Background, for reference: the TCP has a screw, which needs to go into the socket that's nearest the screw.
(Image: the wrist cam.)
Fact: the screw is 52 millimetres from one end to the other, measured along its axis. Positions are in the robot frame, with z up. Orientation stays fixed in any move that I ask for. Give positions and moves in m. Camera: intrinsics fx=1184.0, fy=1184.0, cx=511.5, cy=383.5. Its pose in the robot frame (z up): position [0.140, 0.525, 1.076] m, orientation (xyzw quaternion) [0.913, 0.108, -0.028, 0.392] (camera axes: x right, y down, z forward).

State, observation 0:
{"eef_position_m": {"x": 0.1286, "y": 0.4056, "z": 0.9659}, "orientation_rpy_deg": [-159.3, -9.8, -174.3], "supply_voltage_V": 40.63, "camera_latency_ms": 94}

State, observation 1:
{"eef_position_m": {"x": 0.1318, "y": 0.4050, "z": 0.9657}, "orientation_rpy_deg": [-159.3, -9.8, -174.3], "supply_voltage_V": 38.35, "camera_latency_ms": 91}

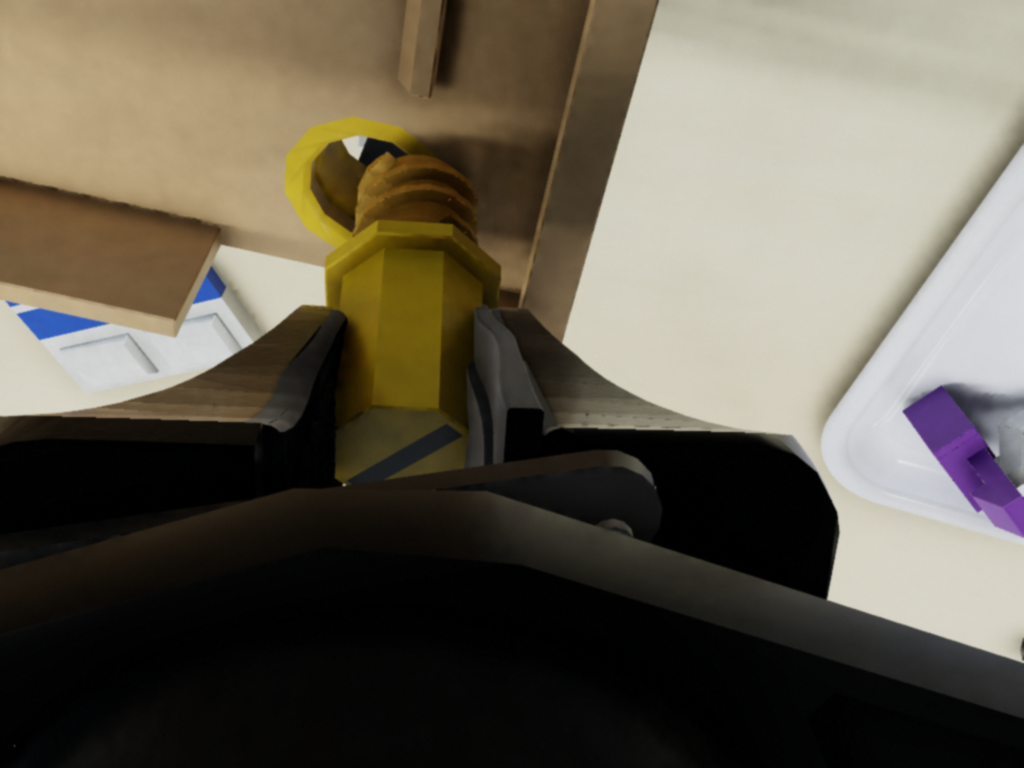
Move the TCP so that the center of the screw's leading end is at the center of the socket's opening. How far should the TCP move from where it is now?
{"x": -0.0080, "y": -0.0054, "z": -0.0037}
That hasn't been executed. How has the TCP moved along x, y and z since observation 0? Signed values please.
{"x": 0.0032, "y": -0.0006, "z": -0.0002}
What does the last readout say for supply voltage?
38.35 V
